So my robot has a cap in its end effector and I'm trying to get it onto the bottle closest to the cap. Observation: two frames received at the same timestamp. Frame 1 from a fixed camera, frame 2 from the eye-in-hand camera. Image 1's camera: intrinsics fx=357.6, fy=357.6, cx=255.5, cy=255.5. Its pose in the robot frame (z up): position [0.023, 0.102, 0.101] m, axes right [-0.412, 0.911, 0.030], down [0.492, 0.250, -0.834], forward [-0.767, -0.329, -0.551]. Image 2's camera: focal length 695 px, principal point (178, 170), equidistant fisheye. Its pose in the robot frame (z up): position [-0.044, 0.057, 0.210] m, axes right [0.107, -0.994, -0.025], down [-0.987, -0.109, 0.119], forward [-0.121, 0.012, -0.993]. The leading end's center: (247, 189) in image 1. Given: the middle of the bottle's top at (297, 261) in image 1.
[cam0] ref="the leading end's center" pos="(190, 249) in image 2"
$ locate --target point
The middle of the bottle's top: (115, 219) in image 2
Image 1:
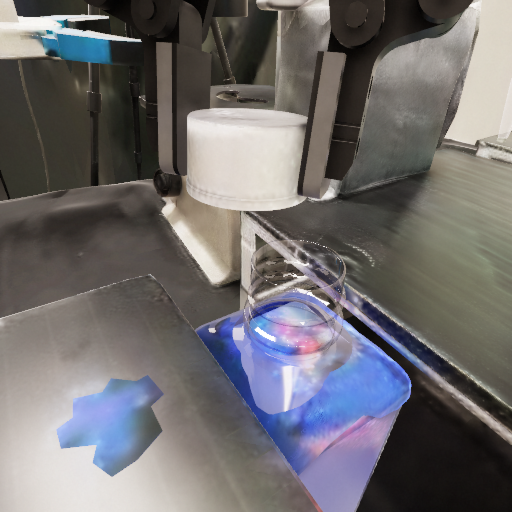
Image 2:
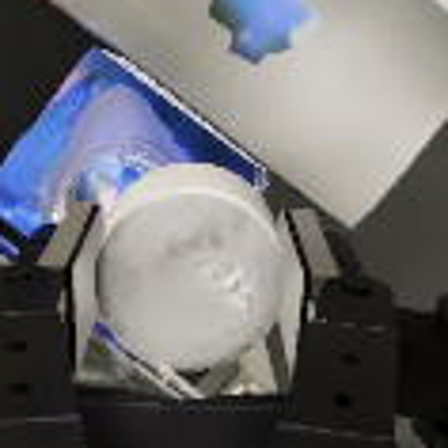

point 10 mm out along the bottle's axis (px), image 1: (300, 237)
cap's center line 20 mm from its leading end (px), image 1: (250, 127)
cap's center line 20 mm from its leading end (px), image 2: (190, 279)
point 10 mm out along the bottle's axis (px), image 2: (110, 227)
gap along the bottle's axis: 23.4 mm
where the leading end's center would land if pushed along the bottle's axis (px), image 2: (191, 228)
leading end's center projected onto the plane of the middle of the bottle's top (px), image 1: (246, 247)
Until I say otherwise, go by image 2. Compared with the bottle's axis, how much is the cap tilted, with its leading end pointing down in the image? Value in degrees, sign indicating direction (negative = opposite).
-5
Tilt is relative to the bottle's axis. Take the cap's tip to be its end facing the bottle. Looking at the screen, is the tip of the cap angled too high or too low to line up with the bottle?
Too high
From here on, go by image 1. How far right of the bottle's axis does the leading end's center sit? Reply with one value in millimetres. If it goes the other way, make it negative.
-19.0
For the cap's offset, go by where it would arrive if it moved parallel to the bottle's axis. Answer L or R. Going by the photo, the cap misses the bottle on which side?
L
